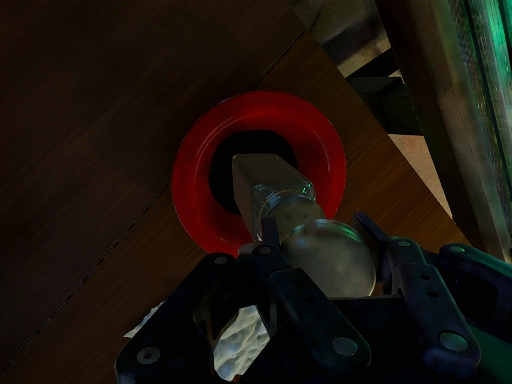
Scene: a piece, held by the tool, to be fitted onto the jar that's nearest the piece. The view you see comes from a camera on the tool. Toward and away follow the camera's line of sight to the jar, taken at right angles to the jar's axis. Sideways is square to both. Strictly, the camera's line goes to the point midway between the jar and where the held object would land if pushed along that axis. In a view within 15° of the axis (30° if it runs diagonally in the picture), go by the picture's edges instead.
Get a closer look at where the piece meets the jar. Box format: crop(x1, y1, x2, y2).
crop(240, 130, 430, 320)
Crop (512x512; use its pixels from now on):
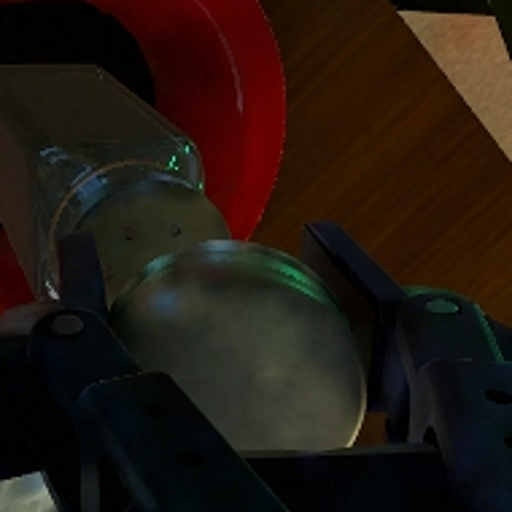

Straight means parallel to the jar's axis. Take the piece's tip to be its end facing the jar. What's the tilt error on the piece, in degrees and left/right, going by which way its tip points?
11° right

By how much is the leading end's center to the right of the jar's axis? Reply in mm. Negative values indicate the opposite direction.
-0.3

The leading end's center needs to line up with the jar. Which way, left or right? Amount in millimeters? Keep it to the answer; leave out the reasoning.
0.3 mm right

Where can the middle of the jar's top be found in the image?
(151, 271)

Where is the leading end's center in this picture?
(225, 357)

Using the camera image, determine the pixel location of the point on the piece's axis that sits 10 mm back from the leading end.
(238, 390)

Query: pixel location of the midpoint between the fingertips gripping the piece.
(193, 265)

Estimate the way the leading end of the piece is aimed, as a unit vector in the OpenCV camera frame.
[0.00, -0.32, 0.95]

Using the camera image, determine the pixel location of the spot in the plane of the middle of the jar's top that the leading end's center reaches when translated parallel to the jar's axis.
(150, 272)

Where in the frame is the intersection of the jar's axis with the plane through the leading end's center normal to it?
(227, 356)
